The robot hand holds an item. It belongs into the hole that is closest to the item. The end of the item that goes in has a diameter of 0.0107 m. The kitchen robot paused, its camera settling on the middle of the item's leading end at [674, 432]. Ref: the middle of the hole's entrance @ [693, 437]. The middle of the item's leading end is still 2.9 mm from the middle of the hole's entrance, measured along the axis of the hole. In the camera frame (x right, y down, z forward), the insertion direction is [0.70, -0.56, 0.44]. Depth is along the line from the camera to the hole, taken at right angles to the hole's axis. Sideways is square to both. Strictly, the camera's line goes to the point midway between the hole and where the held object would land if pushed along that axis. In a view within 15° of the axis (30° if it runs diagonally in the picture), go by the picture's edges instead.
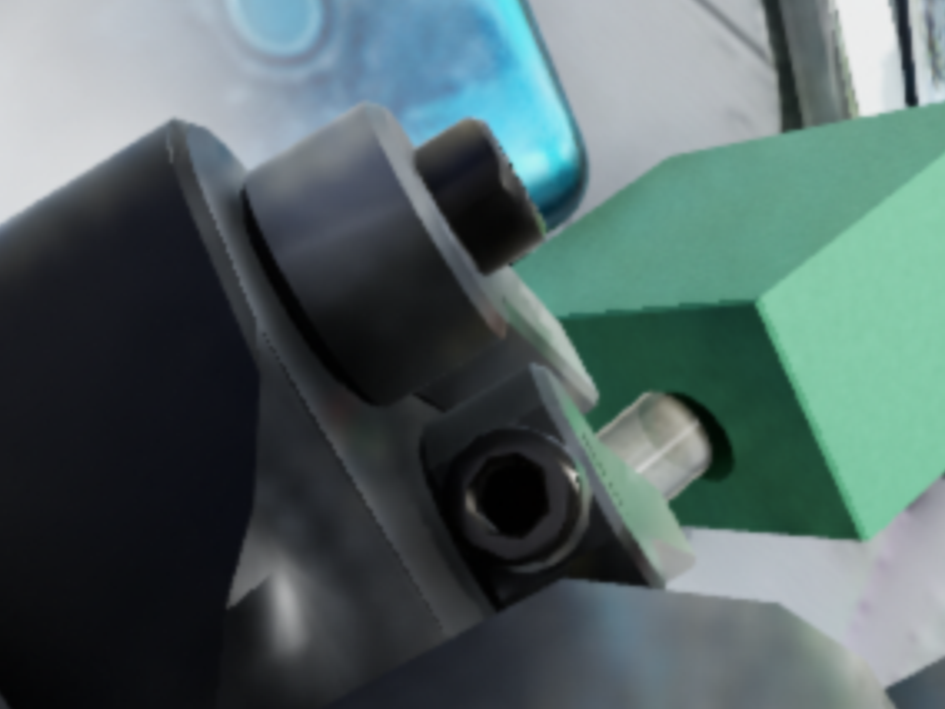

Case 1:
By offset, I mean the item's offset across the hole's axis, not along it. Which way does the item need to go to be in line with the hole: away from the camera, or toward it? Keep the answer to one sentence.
It needs to go away from the camera.

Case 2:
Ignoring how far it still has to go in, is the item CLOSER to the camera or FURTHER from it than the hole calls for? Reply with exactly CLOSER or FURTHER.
CLOSER

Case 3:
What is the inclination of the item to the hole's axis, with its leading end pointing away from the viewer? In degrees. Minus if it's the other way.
0

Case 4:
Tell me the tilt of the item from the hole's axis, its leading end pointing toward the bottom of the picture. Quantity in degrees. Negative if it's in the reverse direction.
-1

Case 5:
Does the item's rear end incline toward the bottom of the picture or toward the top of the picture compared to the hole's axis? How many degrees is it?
Down, 1°

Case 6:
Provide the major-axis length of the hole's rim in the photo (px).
106 px

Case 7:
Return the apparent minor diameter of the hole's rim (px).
57 px

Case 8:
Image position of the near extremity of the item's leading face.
[694, 415]

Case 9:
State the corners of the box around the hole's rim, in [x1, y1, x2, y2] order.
[653, 392, 733, 481]

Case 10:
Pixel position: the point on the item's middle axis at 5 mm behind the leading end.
[644, 457]

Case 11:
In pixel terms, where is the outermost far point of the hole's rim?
[671, 454]

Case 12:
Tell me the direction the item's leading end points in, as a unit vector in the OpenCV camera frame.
[0.69, -0.57, 0.45]

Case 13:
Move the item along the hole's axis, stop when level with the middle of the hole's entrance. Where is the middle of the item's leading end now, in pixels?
[691, 418]

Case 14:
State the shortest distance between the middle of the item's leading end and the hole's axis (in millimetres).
2.8 mm
